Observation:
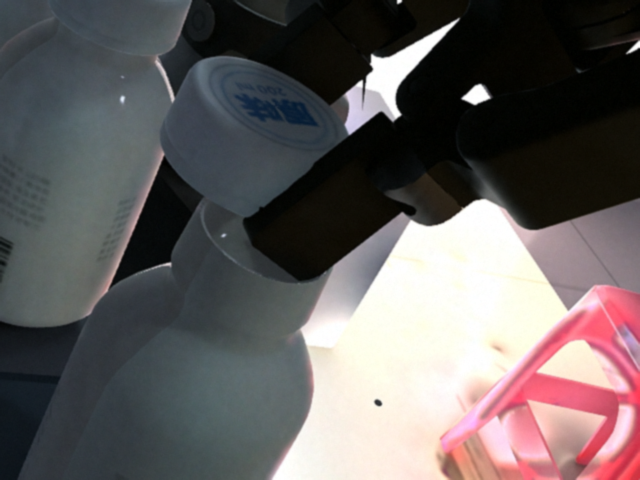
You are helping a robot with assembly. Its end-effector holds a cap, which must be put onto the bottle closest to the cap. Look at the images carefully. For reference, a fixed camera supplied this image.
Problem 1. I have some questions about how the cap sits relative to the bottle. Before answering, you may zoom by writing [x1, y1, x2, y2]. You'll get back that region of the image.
[0, 20, 370, 390]
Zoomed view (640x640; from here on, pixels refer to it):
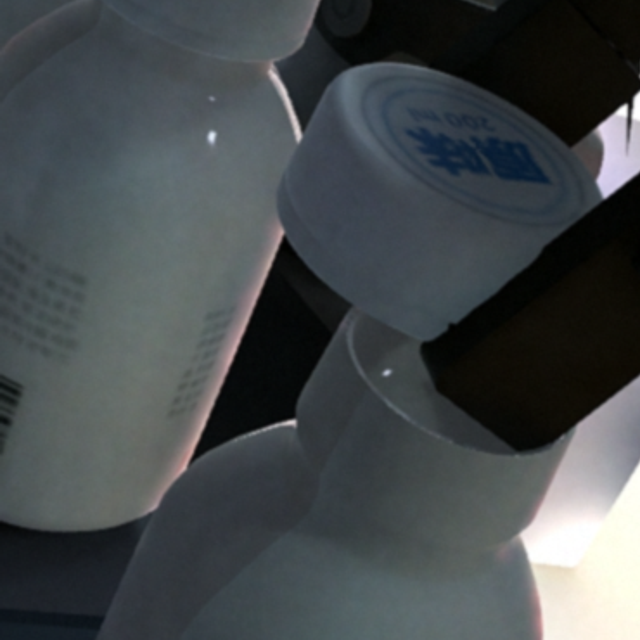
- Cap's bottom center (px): (418, 253)
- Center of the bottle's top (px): (462, 371)
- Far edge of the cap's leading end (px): (452, 193)
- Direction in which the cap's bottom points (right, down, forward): [-0.45, 0.74, 0.50]
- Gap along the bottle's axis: 8.5 mm
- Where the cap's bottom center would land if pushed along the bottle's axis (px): (393, 304)
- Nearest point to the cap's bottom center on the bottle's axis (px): (489, 320)
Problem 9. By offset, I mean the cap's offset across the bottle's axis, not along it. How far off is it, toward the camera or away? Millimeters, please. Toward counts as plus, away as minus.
-7.3 mm
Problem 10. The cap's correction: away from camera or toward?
Toward the camera.
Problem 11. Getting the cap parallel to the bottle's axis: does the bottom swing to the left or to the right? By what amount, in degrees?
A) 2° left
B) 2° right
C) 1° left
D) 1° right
B
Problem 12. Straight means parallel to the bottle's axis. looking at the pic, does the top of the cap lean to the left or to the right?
right
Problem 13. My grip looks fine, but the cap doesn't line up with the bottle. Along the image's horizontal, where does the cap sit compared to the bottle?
To the left of it.
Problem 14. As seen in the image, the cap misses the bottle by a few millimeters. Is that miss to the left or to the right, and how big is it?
To the left, 11.9 mm
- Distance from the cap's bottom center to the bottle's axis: 14.0 mm
